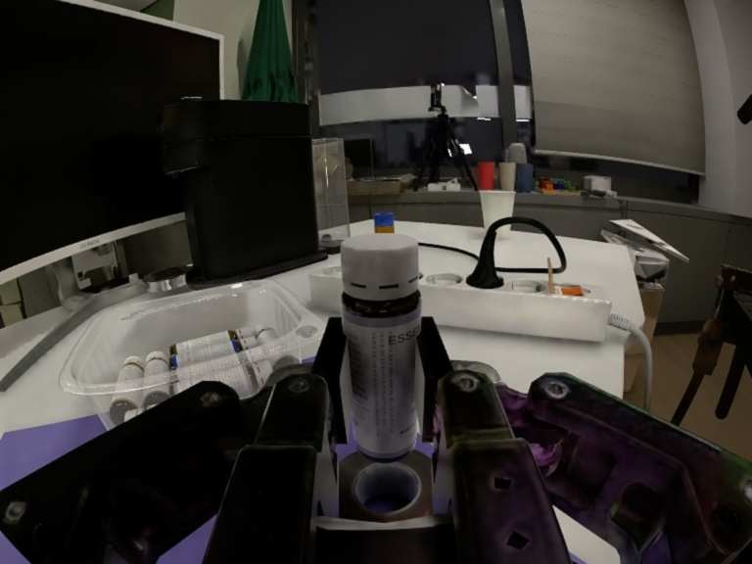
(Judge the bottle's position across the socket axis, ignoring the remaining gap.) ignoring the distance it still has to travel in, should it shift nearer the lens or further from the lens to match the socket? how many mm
nearer the lens, 2.3 mm
